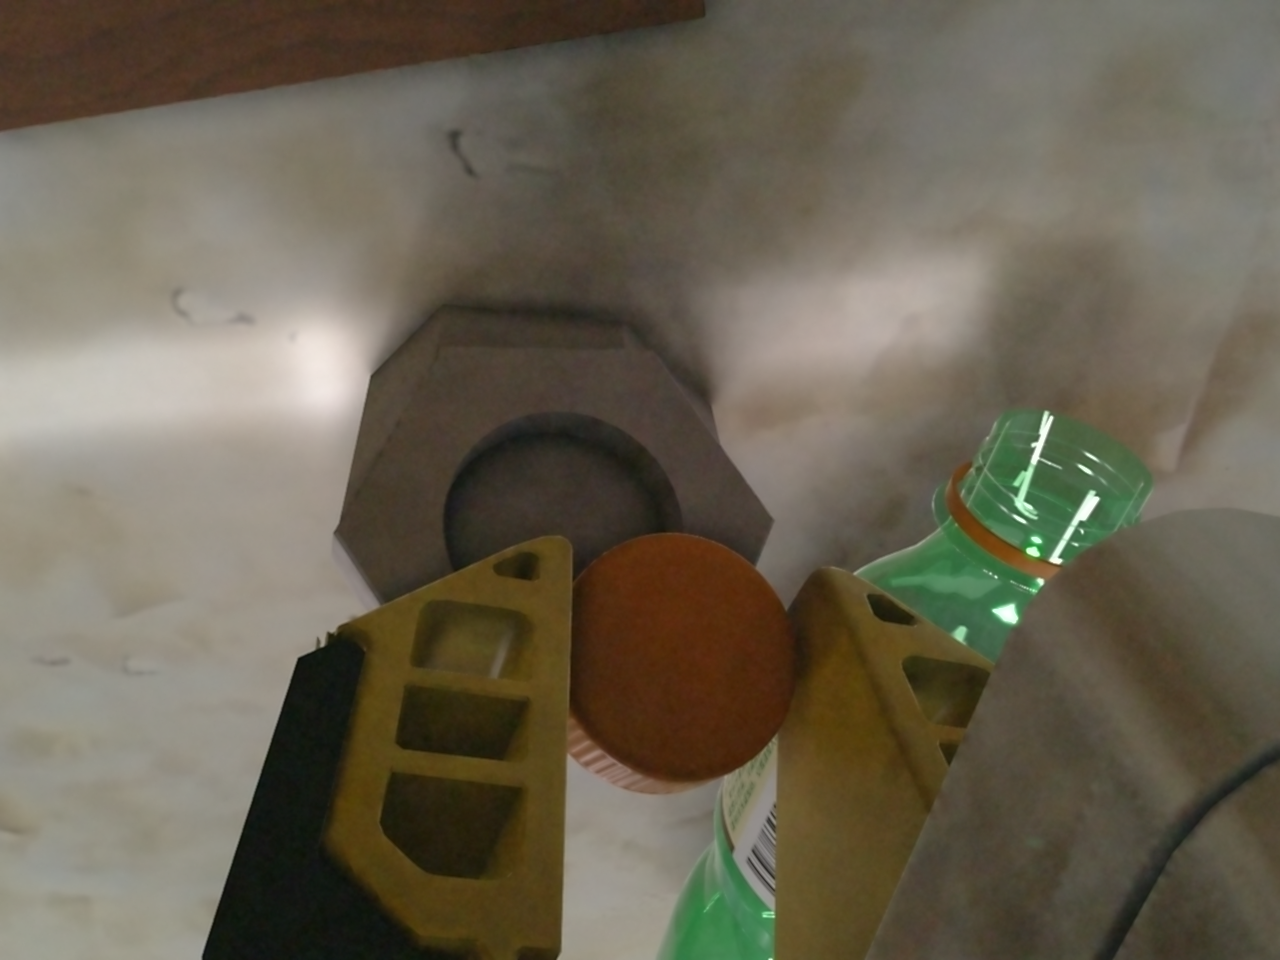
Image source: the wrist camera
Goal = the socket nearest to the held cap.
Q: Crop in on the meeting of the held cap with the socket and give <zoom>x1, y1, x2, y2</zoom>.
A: <zoom>310, 180, 1090, 960</zoom>
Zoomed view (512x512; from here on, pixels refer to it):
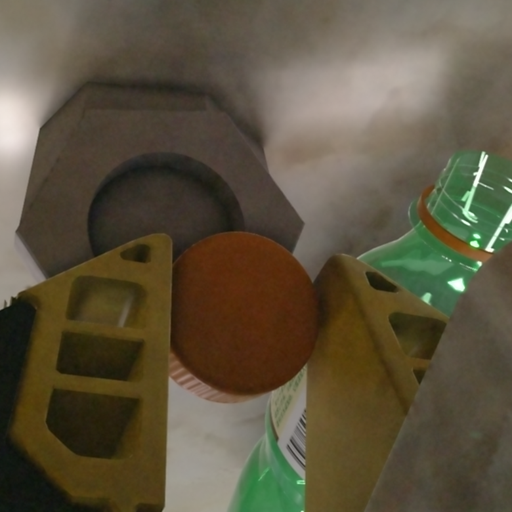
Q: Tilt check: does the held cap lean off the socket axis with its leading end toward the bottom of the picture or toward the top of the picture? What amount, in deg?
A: 0°
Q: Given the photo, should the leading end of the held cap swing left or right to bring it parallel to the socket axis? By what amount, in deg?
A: 1° left
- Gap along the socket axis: 0.8 mm
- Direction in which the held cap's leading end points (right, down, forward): [-0.24, 0.33, 0.91]
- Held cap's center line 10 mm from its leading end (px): (240, 312)
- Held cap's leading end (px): (225, 322)
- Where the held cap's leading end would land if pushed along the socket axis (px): (224, 323)
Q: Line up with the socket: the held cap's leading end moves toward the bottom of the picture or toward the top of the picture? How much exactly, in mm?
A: 18.5 mm up
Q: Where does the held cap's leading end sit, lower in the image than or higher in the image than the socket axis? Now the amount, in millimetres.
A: 18.5 mm lower
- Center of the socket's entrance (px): (168, 226)
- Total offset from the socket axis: 21.8 mm
